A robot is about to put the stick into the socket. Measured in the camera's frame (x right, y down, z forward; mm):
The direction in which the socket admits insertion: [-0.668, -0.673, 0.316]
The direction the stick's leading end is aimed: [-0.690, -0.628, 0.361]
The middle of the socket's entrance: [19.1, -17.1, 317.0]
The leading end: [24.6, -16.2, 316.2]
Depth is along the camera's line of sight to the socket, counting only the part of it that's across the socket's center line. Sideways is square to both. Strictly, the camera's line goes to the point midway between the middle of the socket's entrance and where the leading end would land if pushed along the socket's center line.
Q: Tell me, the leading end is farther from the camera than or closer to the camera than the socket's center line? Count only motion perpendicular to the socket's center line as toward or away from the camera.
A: Farther
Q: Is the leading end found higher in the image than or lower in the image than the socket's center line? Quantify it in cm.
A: Higher, 0.32 cm
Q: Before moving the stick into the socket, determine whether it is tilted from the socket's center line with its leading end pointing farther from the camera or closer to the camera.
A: Farther
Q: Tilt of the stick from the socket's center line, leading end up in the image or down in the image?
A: Down
